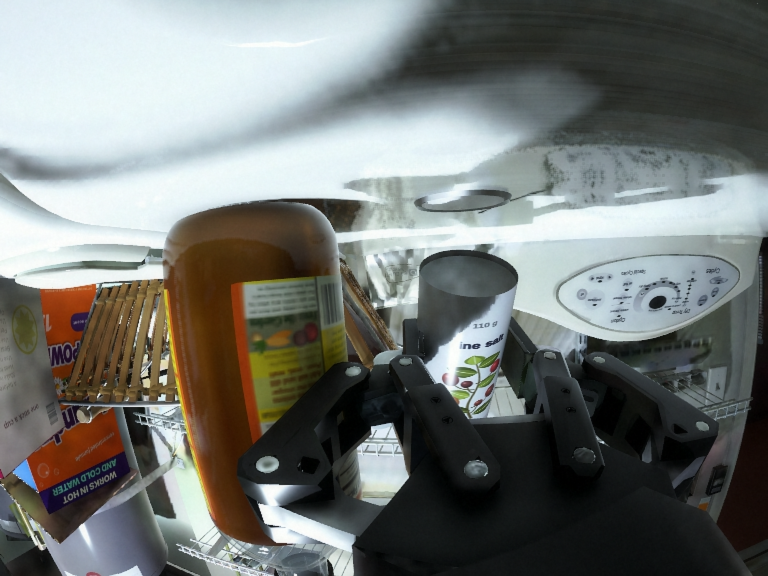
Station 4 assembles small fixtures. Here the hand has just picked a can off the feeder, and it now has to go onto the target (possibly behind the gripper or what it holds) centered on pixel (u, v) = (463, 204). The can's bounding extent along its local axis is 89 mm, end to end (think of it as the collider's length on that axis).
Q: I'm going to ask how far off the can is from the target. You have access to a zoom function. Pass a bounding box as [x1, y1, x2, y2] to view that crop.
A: [260, 70, 690, 500]
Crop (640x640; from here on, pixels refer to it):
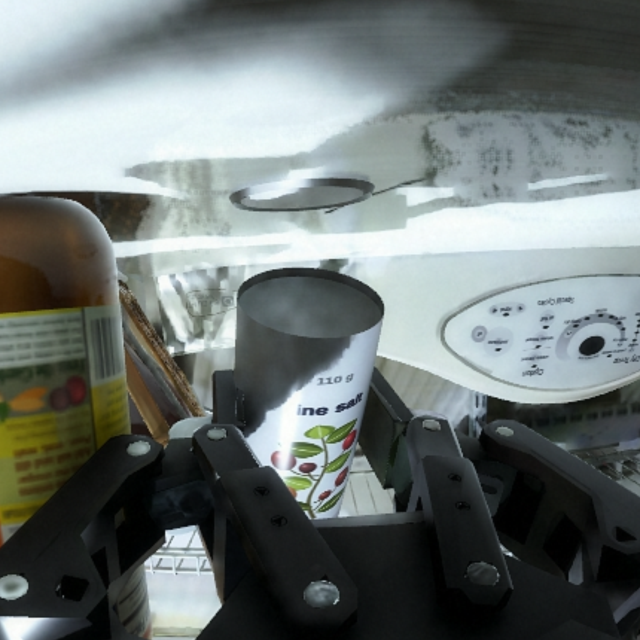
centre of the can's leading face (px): (311, 298)
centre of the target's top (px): (302, 199)
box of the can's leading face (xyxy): [236, 267, 384, 337]
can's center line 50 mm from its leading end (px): (294, 437)
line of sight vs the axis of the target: 80.3°
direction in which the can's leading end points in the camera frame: [-0.02, -0.86, -0.51]
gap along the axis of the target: 27 mm
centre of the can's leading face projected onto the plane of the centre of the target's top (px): (303, 199)

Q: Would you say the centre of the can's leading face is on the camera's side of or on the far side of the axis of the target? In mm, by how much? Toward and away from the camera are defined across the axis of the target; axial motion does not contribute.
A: Unclear from this view: probably between 3 mm to the camera's side and 7 mm to the far side. A closer look or another angle would help.

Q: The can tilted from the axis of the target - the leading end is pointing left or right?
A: right

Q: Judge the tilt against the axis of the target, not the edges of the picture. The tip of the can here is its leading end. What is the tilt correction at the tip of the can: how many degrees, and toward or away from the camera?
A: 27.0° away from the camera

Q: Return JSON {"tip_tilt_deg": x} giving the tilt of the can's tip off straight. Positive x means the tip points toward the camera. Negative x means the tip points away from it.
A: {"tip_tilt_deg": 27.0}
